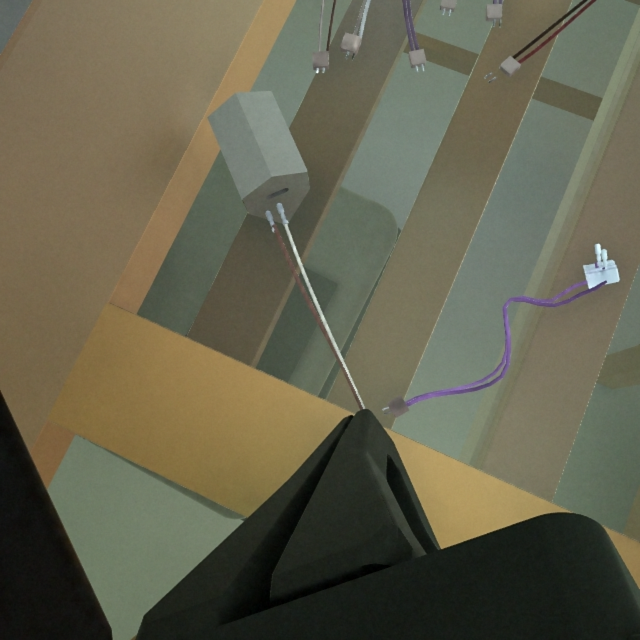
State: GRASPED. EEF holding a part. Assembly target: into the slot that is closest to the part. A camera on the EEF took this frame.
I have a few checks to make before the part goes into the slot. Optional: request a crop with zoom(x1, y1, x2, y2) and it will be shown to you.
zoom(190, 160, 350, 320)
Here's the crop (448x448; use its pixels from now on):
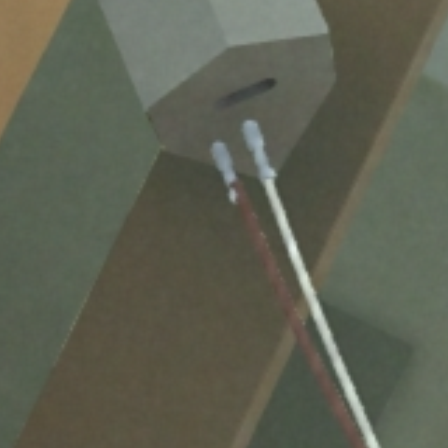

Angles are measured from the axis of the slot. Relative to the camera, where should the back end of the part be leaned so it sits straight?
Away from the camera

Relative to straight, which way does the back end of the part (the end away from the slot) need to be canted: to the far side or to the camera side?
Far side
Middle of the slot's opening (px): (244,94)
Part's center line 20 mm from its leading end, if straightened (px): (300,292)
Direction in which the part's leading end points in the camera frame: [-0.37, -0.88, 0.29]

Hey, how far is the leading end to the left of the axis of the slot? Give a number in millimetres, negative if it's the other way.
+3.0

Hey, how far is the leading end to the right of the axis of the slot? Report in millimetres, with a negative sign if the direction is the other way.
-3.0

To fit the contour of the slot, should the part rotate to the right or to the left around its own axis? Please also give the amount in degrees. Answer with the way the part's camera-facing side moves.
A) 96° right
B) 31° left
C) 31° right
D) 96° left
C
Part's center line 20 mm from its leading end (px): (297,287)

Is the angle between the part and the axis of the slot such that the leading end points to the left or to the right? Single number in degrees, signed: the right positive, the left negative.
0

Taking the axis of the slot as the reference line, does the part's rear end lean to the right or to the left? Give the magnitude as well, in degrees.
0°
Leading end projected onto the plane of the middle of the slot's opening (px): (219,104)
